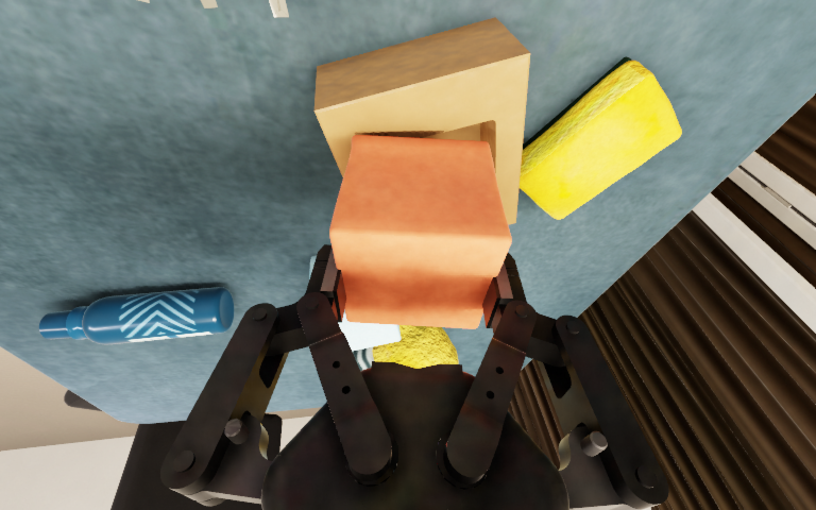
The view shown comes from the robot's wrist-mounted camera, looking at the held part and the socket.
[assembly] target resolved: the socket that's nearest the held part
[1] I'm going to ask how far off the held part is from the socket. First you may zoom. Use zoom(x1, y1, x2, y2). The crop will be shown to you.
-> zoom(220, 30, 580, 390)
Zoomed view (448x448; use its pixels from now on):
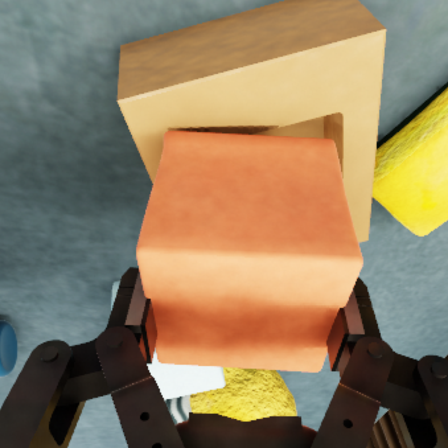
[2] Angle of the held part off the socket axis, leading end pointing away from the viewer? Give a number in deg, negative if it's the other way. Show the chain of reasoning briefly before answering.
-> If it were straight, the held part would be seen about 41° from end-on
It's seen about 39° from end-on
Its tail end leans 41 - 39 = 2° toward the viewer, so its leading end points away from the viewer
So: 2
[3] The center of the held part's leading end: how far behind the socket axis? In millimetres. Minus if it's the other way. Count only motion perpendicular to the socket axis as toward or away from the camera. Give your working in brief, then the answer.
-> Leading end at (244, 200), socket at (269, 197)
Gap along the axis ≈ 7.5 mm
Pushed straight in, it lands at (242, 190)
Its miss has a component of 15.1 px toward the viewer
Scale that way ≈ 1.59 px/mm
Offset = 15.1 / 1.59 = 9.5 mm
So: -9.5
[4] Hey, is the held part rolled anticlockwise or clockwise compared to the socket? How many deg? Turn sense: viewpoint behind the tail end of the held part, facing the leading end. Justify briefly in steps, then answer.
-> Across its leading end, its midline runs from (170, 196) to (318, 203)
Matched to the socket, that would run from (174, 209) to (319, 189)
So it's rolled about 13° clockwise
So: clockwise, 13°
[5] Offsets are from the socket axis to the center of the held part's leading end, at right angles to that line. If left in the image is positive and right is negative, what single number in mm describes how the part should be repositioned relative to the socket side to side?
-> -11.8 mm
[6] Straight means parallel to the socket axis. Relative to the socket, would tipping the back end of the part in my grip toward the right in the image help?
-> Yes
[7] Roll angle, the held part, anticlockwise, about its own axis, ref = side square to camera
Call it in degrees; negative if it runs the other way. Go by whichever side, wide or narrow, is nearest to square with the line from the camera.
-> -3
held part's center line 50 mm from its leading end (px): (243, 281)
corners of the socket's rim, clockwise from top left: (175, 154), (344, 110), (342, 231), (214, 262)
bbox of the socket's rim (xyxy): [175, 110, 344, 262]
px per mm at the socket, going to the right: 2.0
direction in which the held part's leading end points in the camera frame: [0.02, -0.76, 0.65]
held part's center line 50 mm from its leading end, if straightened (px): (265, 280)
